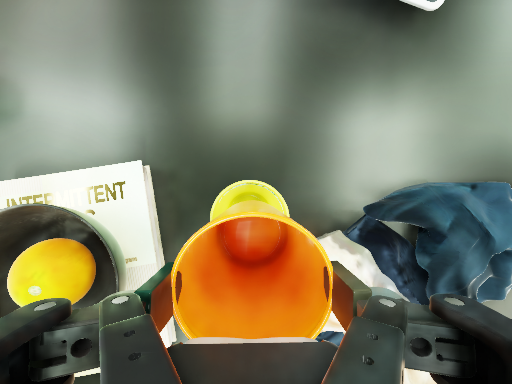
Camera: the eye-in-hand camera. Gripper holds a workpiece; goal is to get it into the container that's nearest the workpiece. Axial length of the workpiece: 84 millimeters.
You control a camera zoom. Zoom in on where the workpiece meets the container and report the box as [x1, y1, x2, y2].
[160, 130, 350, 320]
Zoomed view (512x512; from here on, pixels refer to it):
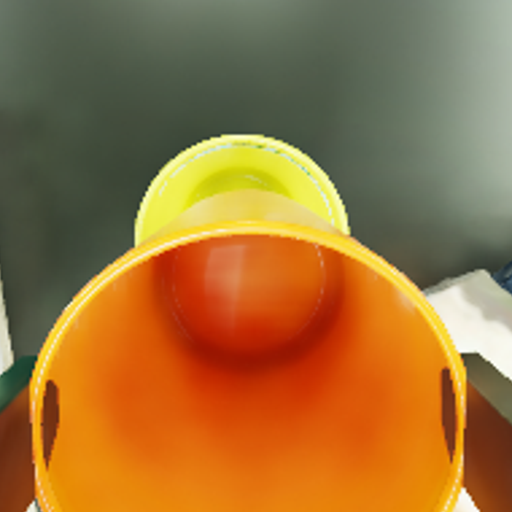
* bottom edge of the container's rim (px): [242, 344]
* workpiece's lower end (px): [247, 279]
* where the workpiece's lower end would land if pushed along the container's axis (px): [245, 261]
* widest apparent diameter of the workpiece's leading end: 173 px
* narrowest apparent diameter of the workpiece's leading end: 165 px
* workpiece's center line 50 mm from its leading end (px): [249, 353]

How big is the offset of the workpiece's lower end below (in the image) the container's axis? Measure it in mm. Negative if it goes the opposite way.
7.2

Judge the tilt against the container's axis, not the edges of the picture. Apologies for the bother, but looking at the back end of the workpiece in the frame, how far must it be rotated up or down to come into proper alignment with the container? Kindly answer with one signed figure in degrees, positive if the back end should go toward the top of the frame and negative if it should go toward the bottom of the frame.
+10.2°

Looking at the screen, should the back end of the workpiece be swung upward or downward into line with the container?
upward

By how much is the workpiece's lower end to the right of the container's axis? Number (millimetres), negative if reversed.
1.2

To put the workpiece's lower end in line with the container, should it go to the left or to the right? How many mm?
left, 1.2 mm
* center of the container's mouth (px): [242, 241]
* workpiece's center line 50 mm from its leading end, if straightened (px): [252, 314]

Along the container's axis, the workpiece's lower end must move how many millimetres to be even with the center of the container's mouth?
Unclear from nearly end-on: probably 35 to 60 mm. A look from the side would help.
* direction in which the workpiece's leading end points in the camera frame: [-0.02, -0.16, 0.99]
